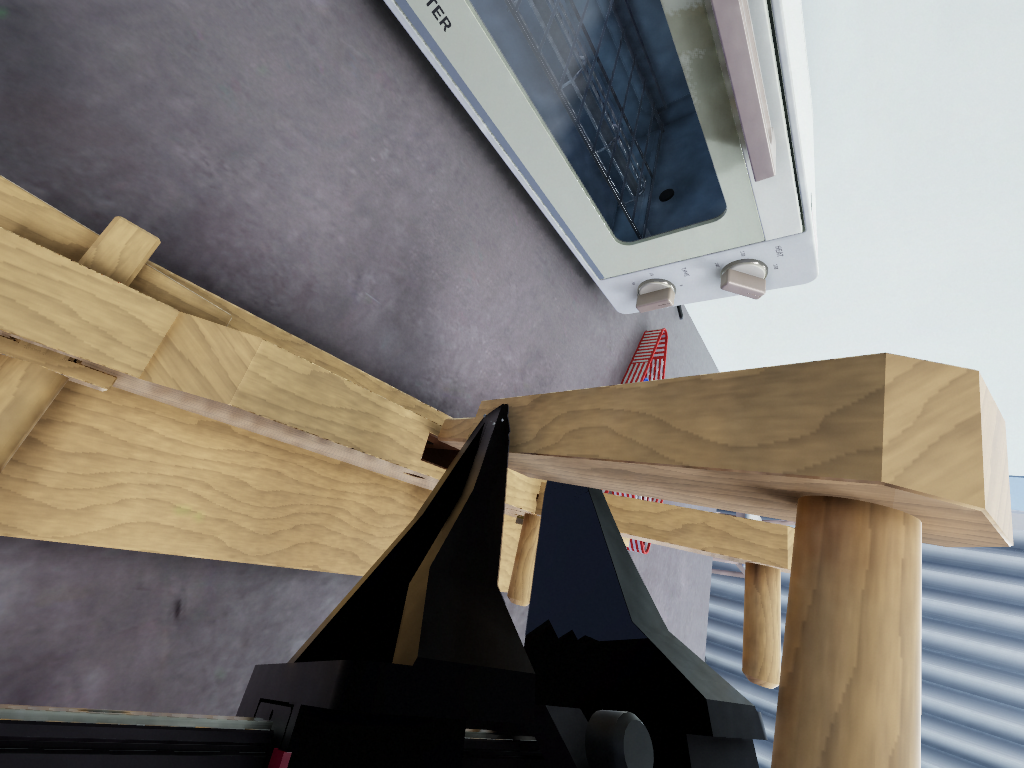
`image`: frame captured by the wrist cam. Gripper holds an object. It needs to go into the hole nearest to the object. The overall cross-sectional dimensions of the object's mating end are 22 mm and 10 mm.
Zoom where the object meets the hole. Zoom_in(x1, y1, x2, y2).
zoom_in(390, 290, 690, 590)
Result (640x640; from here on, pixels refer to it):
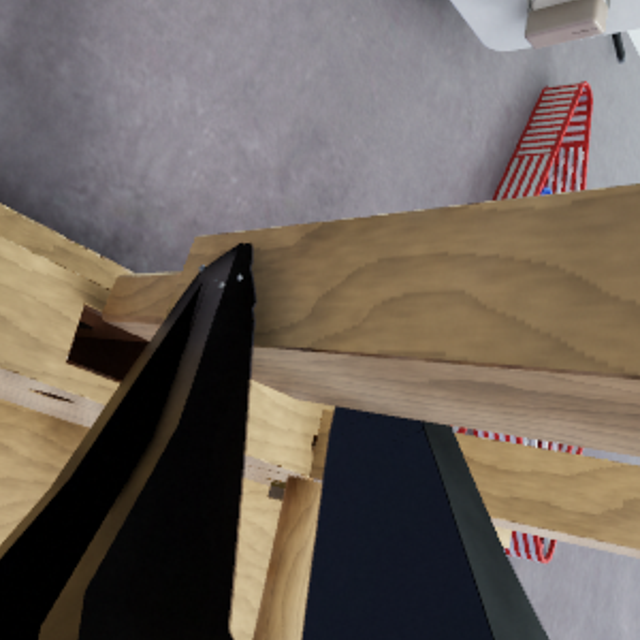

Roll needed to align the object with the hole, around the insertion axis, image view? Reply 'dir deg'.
ccw 2.5

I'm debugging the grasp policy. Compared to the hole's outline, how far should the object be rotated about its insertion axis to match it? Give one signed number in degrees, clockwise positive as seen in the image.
-2.5°

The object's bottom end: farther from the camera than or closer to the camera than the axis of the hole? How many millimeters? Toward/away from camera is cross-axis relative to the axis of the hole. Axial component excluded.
3.2 mm farther

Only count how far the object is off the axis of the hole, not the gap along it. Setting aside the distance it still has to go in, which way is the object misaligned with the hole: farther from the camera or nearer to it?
Farther

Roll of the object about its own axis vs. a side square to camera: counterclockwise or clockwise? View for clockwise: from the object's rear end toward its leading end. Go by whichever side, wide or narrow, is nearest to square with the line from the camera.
clockwise

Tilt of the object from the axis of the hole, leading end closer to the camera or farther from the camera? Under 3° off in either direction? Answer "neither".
farther

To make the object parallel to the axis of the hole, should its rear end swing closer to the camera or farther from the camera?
farther
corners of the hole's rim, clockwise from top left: (85, 306), (164, 342), (150, 393), (67, 361)
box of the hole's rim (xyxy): [67, 306, 164, 393]
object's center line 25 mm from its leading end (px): (214, 318)
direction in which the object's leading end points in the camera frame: [-0.55, 0.09, 0.83]
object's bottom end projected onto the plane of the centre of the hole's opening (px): (134, 315)
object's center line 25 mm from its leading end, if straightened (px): (244, 321)
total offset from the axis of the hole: 8.2 mm
